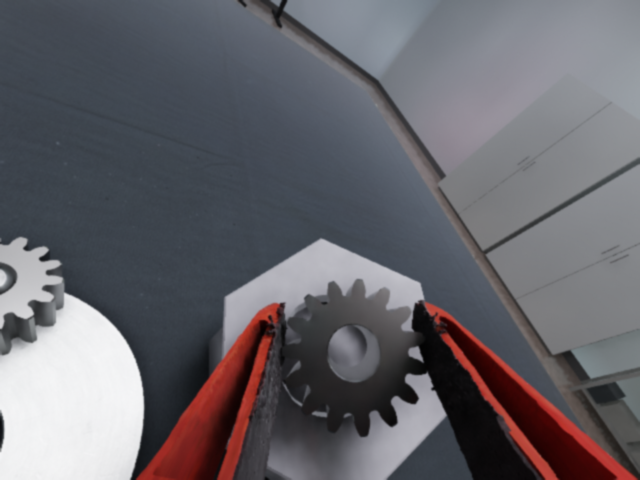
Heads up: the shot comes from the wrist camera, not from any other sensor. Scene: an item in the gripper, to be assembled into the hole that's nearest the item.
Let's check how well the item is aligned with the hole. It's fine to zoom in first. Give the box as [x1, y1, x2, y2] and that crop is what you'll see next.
[220, 240, 450, 470]
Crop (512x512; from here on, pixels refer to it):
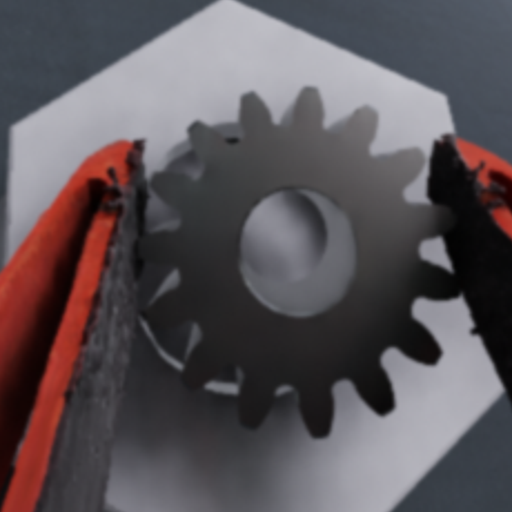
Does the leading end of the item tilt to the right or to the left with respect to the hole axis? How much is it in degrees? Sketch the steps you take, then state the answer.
Leading end at (282, 234)
20 mm back along its center line: (293, 245)
If it were straight, that would be at (308, 221)
The difference has a component of 15.1 px to the left
At about 7.11 px/mm, that's 15.1 / 7.11 = 2.1 mm
Its tail end leans asin(2.1 / 20) = 6° that way, so its leading end points to the right
Answer: right, 6°
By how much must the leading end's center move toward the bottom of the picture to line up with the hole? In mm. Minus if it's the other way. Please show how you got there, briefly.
Leading end at (282, 234), hole at (253, 246)
Gap along the axis ≈ 6.1 mm
Pushed straight in, it lands at (275, 237)
Its miss has a component of 9.7 px toward the top of the picture
Scale that way ≈ 6.07 px/mm
Offset = 9.7 / 6.07 = 1.6 mm
Answer: 1.6
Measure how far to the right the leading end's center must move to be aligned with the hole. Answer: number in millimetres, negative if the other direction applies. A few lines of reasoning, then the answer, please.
Leading end at (282, 234), hole at (253, 246)
Gap along the axis ≈ 6.1 mm
Pushed straight in, it lands at (275, 237)
Its miss has a component of 22.5 px to the right
Scale that way ≈ 5.61 px/mm
Offset = 22.5 / 5.61 = 4.0 mm
Answer: -4.0
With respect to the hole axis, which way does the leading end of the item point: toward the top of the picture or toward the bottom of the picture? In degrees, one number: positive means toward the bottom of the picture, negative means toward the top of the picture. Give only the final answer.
-9
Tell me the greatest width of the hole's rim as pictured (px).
277 px
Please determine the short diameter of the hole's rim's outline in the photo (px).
252 px
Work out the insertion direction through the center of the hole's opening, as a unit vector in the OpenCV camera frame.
[-0.10, 0.43, 0.90]
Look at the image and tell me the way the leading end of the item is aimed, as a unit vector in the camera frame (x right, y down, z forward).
[0.01, 0.28, 0.96]
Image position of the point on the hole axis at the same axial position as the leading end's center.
(258, 244)
